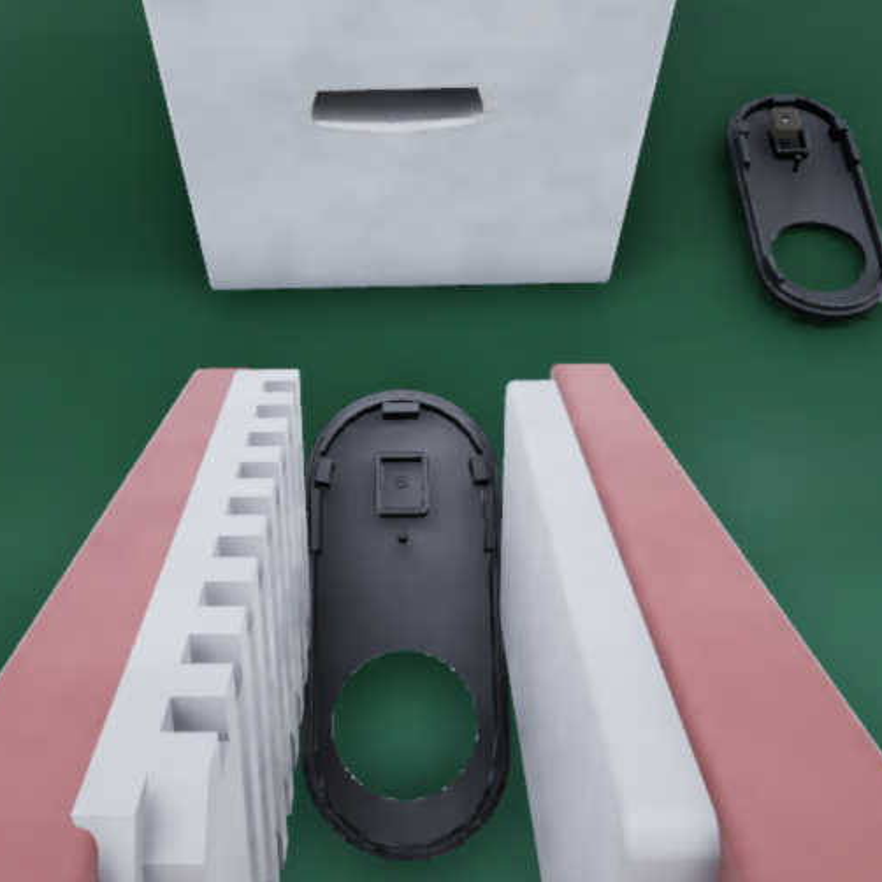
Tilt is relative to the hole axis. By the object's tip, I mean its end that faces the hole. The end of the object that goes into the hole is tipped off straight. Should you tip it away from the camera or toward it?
away

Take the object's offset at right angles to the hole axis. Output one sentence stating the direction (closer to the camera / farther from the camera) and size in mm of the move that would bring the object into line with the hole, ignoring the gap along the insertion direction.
Move it 3.3 mm farther from the camera.

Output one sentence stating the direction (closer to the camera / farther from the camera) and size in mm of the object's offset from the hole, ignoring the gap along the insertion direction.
The object is 3.3 mm closer to the camera.

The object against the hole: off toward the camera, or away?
toward the camera
